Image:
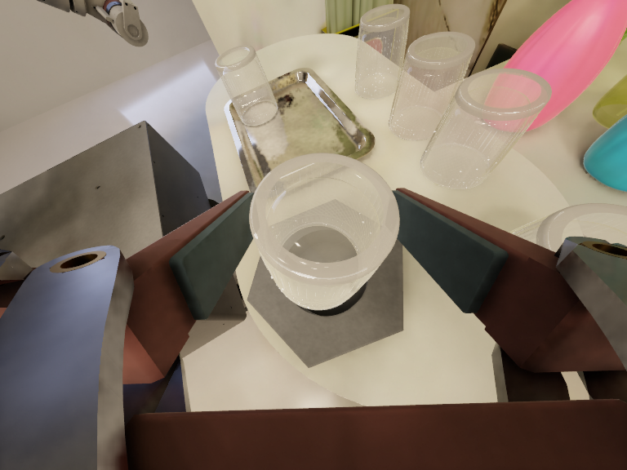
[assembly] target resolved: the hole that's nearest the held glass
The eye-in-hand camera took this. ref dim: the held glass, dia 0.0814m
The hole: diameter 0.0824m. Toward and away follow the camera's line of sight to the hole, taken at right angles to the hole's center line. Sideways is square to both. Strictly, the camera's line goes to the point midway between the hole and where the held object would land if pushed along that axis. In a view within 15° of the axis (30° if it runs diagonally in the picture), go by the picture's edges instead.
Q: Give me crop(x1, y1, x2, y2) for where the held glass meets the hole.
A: crop(210, 170, 390, 350)
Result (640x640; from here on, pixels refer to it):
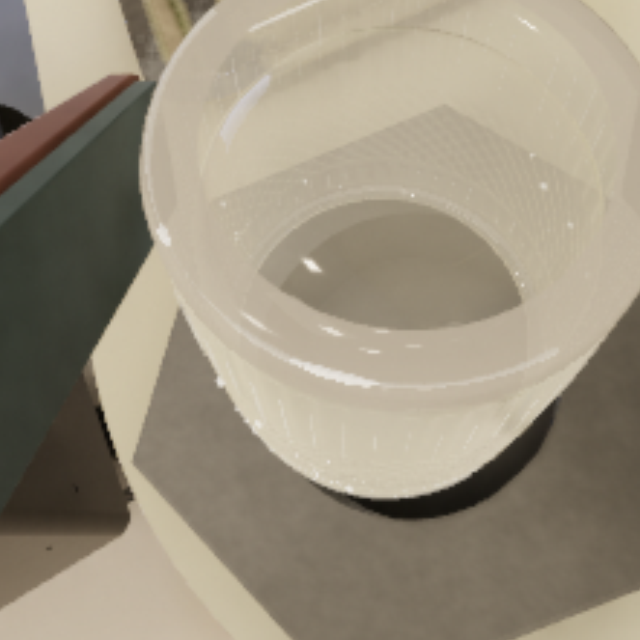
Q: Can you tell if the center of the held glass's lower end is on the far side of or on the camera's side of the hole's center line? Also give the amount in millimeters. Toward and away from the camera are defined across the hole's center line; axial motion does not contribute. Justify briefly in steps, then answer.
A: Bottom at [384, 328], hole at [405, 351]
Gap along the axis ≈ 9.9 mm
Pushed straight in, it lands at [389, 338]
Its miss has a component of 18.5 px away from the camera
Scale that way ≈ 3.61 px/mm
Offset = 18.5 / 3.61 = 5.1 mm
Final answer: far side, 5.1 mm
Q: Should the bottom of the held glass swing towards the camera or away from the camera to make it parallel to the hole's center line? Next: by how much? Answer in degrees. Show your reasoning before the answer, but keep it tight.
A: Bottom at [384, 328]
50 mm back along its center line: [392, 254]
If it were straight, that would be at [341, 253]
The difference has a component of 23.0 px towards the camera
At about 4.82 px/mm, that's 23.0 / 4.82 = 4.8 mm
Its top leans asin(4.8 / 50) = 6° that way, so its bottom points away from the camera
Final answer: towards, 6°
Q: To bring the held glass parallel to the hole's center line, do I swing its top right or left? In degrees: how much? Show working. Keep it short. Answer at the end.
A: Bottom at [384, 328]
50 mm back along its center line: [392, 254]
If it were straight, that would be at [341, 253]
The difference has a component of 44.0 px right
At about 5.32 px/mm, that's 44.0 / 5.32 = 8.3 mm
Its top leans asin(8.3 / 50) = 10° that way, so its bottom points left
Final answer: left, 10°
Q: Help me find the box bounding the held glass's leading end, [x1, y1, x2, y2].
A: [224, 188, 542, 498]
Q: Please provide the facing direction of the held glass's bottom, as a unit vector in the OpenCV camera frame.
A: [-0.01, 0.41, 0.91]
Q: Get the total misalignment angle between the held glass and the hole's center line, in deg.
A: 11°
